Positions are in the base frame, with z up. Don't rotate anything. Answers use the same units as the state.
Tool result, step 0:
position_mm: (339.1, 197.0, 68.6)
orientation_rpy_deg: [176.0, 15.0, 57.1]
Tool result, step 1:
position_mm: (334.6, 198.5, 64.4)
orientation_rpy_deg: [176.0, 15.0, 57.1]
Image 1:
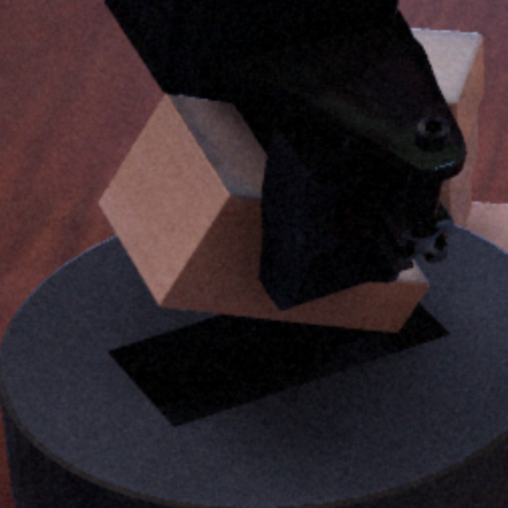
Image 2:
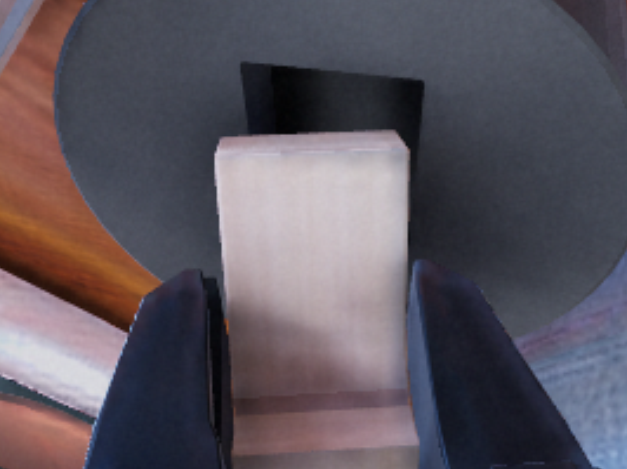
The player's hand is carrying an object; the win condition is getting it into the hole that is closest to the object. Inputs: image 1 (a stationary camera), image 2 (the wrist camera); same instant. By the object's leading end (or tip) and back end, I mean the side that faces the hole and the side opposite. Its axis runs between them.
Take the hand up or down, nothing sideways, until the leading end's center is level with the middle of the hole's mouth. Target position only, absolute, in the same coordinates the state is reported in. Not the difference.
(334.6, 198.5, 45.6)

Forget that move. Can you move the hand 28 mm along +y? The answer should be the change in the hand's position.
(0.0, 28.0, 0.0)
